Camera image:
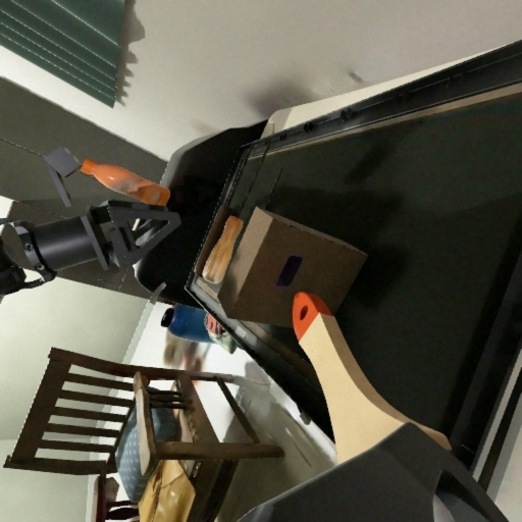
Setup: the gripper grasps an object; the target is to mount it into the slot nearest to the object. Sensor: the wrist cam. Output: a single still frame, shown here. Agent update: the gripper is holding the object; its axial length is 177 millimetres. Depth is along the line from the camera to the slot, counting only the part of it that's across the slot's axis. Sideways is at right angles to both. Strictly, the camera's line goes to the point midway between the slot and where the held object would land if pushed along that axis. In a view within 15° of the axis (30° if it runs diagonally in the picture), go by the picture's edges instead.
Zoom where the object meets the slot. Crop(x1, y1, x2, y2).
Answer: crop(270, 210, 430, 370)
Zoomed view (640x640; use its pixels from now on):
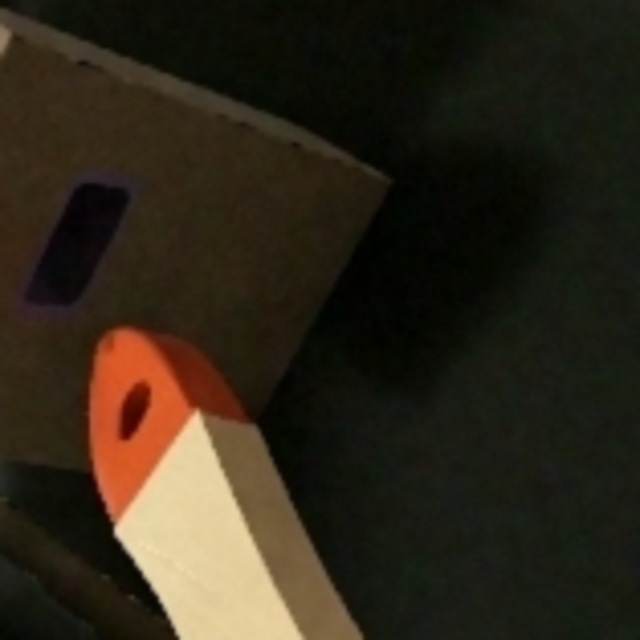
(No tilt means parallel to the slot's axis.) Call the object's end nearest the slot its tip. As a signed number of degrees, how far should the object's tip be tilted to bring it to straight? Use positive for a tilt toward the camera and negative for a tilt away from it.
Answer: +13°
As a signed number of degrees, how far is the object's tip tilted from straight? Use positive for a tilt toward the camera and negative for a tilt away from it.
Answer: -13°
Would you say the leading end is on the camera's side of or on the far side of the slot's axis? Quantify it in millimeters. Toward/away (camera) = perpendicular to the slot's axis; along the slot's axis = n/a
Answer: 5 mm to the far side
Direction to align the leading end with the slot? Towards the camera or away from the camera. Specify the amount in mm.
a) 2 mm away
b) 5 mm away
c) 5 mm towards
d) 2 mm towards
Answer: c
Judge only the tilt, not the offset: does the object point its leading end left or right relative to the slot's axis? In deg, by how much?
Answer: 11 degrees right
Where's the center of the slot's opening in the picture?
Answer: (77, 246)
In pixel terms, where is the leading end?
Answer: (122, 342)
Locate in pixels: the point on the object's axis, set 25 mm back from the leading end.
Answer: (164, 436)
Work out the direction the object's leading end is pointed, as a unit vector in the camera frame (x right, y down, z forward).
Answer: [-0.11, -0.41, 0.91]
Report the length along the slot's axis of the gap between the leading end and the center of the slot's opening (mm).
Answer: 19
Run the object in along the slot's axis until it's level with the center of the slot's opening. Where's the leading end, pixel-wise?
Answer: (67, 285)
